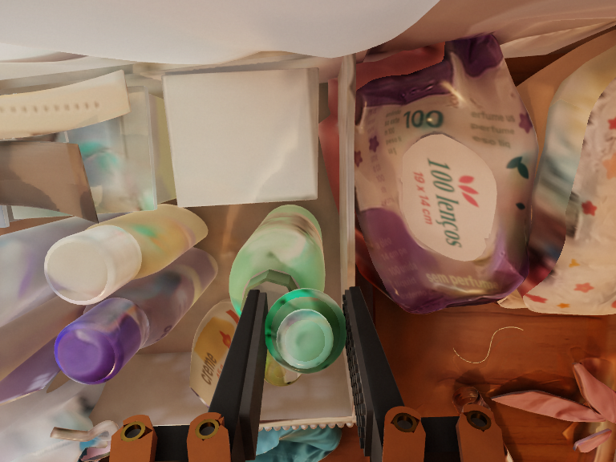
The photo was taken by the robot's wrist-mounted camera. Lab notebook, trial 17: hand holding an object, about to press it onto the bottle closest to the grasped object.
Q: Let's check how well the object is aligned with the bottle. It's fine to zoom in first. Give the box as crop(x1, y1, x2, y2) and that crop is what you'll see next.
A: crop(200, 180, 450, 430)
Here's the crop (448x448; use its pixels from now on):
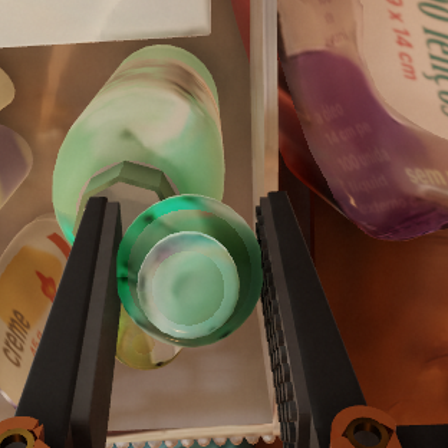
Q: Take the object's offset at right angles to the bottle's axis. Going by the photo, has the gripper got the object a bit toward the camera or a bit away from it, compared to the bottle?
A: A bit away from the camera, 1 mm.
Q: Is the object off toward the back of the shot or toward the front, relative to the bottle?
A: Toward the back
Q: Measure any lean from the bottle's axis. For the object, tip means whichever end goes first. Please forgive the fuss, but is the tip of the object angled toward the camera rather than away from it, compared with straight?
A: No
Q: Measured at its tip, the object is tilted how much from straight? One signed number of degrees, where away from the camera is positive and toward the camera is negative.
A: +18°
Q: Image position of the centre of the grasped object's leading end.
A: (189, 262)
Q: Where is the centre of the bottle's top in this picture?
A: (125, 227)
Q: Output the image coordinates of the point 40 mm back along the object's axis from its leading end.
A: (188, 286)
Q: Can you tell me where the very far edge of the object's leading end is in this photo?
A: (177, 332)
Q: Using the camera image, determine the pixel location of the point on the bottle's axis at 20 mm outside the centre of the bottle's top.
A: (116, 259)
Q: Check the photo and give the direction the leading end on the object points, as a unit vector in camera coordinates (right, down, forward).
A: [0.00, 0.13, 0.99]
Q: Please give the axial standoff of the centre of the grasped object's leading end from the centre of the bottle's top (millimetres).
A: 12 mm
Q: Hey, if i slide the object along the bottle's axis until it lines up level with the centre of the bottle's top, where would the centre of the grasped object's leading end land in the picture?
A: (190, 243)
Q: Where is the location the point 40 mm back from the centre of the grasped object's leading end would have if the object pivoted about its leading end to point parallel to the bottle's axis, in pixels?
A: (184, 351)
